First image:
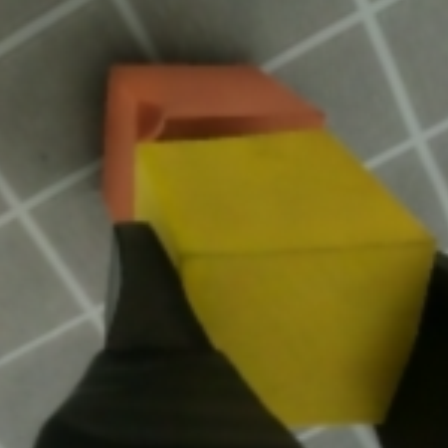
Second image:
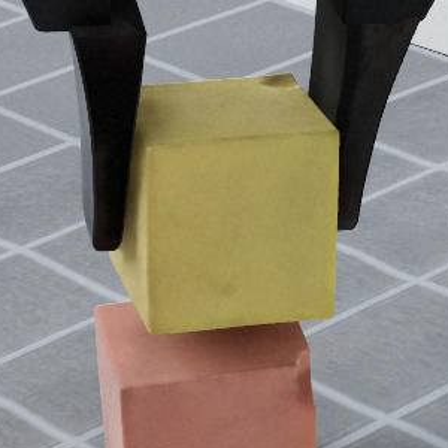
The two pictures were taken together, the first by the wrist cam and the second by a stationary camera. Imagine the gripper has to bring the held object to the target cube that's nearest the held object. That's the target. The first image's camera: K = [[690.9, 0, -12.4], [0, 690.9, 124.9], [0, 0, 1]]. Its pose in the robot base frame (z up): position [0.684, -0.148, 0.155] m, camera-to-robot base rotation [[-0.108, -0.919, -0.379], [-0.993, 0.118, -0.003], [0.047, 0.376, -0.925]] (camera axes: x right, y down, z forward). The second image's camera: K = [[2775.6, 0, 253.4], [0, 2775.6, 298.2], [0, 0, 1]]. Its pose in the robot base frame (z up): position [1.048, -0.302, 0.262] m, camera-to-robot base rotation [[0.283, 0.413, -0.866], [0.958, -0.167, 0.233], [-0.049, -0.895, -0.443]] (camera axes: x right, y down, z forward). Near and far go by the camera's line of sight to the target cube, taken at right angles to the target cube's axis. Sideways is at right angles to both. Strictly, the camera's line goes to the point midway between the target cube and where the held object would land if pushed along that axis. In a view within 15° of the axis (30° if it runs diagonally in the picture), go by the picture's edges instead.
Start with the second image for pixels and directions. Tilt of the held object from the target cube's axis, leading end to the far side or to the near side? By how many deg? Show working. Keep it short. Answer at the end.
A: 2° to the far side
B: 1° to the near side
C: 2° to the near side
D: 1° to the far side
Leading end at (220, 289)
30 mm back along its center line: (224, 132)
If it were straight, that would be at (211, 135)
The difference has a component of 2.7 px to the far side
At about 2.22 px/mm, that's 2.7 / 2.22 = 1.2 mm
Its tail end leans asin(1.2 / 30) = 2° that way, so its leading end points to the near side
Answer: C
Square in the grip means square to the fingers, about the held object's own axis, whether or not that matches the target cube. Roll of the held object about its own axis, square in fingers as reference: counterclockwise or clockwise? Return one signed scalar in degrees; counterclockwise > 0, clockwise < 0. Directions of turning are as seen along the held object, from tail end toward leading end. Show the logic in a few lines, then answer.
Across its leading end, its midline runs from (127, 296) to (311, 282)
Square in the fingers, that would run from (126, 292) to (313, 286)
So it's rolled about 6° counterclockwise
Answer: 6
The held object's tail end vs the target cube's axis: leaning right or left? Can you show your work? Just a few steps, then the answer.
Leading end at (220, 289)
30 mm back along its center line: (224, 132)
If it were straight, that would be at (211, 135)
The difference has a component of 13.6 px right
At about 5.71 px/mm, that's 13.6 / 5.71 = 2.4 mm
Its tail end leans asin(2.4 / 30) = 5° that way, so its leading end points left
Answer: right
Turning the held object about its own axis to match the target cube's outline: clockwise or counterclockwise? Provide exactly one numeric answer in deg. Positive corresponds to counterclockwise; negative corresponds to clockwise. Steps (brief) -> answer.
Across its leading end, its midline runs from (127, 296) to (311, 282)
Matched to the target cube, that would run from (126, 293) to (312, 284)
So it's rolled about 4° counterclockwise
Answer: -4
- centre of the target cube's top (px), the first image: (227, 197)
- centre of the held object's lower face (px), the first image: (223, 217)
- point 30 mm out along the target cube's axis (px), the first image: (296, 286)
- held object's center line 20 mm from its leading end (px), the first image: (257, 282)
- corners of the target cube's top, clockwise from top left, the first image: (145, 117), (330, 113), (300, 268), (132, 274)
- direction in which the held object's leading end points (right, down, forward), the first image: [0.04, -0.40, 0.91]
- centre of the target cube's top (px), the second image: (202, 331)
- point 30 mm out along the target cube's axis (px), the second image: (193, 179)
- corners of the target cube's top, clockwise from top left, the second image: (92, 301), (280, 278), (319, 361), (119, 388)
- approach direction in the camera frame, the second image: [0.05, 0.90, 0.44]
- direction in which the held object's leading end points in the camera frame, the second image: [-0.03, 0.91, 0.40]
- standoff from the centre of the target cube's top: 8.0 mm
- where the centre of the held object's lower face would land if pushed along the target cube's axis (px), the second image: (222, 328)
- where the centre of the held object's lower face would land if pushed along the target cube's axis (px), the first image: (209, 197)
